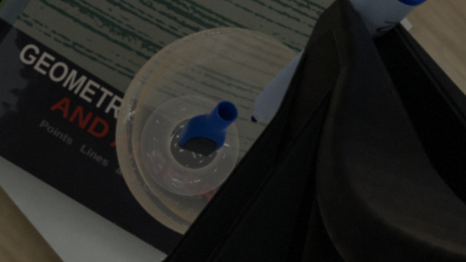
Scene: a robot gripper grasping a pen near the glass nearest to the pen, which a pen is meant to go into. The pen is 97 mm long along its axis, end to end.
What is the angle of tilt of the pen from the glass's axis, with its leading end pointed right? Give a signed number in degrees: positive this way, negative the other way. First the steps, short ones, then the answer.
Leading end at x=253, y=119
50 mm back along its center line: x=317, y=62
If it were straight, that would be at x=298, y=102
The difference has a component of 22.0 px right
At about 3.76 px/mm, that's 22.0 / 3.76 = 5.9 mm
Its rear end leans asin(5.9 / 50) = 7° that way, so its leading end points left
So: -7
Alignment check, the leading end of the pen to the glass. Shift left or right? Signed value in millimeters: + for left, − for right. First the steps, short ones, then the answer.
Leading end at x=253, y=119, glass at x=233, y=129
Gap along the axis ≈ 30.4 mm
Pushed straight in, it lands at x=235, y=126
Its miss has a component of 2.5 px right
Scale that way ≈ 2.6 px/mm
Offset = 2.5 / 2.6 = 1.0 mm
So: 1.0
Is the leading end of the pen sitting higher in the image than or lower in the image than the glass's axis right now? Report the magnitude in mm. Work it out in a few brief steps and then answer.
Leading end at x=253, y=119, glass at x=233, y=129
Gap along the axis ≈ 30.4 mm
Pushed straight in, it lands at x=235, y=126
Its miss has a component of 2.9 px up in the image
Scale that way ≈ 2.66 px/mm
Offset = 2.9 / 2.66 = 1.1 mm
So: 1.1 mm higher
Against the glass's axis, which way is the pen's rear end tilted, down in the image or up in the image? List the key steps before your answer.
Leading end at x=253, y=119
50 mm back along its center line: x=317, y=62
If it were straight, that would be at x=298, y=102
The difference has a component of 41.3 px up in the image
At about 3.89 px/mm, that's 41.3 / 3.89 = 10.6 mm
Its rear end leans asin(10.6 / 50) = 12° that way, so its leading end points down in the image
So: Up
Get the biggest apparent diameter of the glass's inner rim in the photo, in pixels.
198
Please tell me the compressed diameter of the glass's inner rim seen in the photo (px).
192
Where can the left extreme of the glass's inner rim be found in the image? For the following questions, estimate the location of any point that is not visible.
x=132, y=127
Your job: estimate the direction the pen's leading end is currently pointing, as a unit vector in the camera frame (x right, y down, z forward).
[-0.31, 0.39, 0.86]
